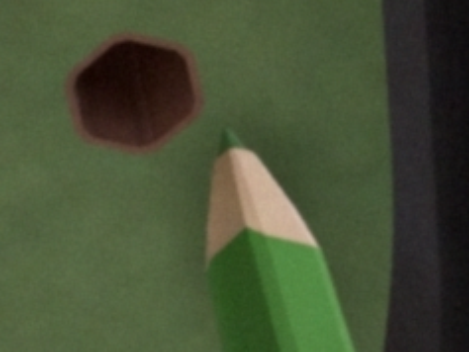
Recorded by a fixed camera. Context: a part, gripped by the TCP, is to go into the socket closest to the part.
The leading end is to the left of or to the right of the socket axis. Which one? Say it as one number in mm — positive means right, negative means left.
+6
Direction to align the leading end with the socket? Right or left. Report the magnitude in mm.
6 mm left
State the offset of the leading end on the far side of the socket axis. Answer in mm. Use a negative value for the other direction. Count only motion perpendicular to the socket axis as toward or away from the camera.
+3
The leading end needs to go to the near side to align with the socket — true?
yes
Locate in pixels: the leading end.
[225, 130]
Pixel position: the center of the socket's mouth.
[134, 94]
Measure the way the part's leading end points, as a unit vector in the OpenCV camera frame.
[0.08, -0.53, 0.85]
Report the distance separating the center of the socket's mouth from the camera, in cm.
15.3 cm
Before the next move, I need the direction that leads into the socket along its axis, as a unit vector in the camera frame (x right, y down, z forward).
[0.07, -0.54, 0.84]
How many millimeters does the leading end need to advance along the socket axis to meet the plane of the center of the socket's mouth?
3 mm
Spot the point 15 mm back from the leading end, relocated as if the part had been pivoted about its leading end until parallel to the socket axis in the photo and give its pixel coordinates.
[256, 244]
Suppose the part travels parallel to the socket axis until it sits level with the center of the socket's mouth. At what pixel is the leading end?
[219, 108]
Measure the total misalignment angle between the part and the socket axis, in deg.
1.2
